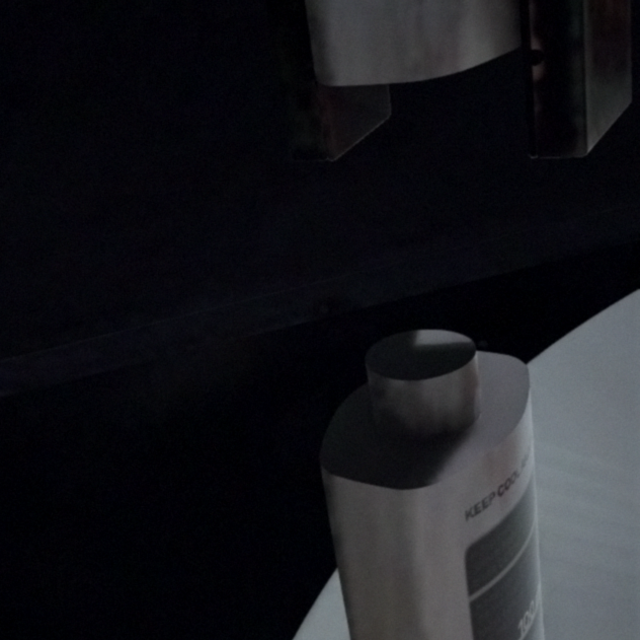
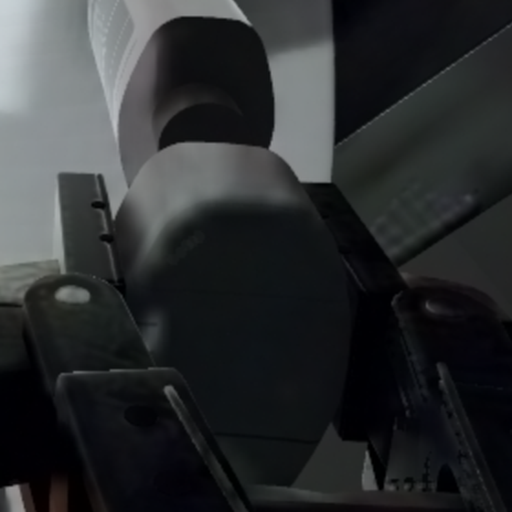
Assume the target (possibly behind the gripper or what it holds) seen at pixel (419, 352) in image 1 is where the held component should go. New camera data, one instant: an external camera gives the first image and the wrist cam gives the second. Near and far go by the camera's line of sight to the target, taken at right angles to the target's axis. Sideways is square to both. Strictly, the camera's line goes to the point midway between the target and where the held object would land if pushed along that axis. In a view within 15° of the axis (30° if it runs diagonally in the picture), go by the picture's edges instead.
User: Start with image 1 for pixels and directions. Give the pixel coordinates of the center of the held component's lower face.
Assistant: [448, 34]
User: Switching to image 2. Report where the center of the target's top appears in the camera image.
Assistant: [205, 146]
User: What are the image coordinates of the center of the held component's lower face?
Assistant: [203, 286]
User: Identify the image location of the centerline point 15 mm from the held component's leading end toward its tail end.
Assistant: [222, 342]
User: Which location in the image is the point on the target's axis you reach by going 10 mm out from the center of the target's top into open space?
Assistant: [214, 167]
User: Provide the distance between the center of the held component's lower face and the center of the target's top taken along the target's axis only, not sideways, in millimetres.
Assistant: 51
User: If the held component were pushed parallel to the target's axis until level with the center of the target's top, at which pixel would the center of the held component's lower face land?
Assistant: [158, 151]
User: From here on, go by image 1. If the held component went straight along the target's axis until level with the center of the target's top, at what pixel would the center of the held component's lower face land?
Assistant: [474, 354]
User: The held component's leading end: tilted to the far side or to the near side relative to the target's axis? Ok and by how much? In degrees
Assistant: 0°
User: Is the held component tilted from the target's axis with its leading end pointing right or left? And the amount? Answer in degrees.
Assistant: 0°
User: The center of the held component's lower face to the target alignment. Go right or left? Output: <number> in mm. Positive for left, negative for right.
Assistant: 9
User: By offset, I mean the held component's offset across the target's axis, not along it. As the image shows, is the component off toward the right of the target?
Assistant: Yes
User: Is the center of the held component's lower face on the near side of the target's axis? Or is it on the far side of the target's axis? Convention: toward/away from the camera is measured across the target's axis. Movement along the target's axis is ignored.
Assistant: Near side
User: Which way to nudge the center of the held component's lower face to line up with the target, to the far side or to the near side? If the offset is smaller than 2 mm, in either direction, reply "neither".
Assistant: Far side
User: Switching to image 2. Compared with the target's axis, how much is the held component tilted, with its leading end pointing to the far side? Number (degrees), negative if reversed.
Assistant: 0
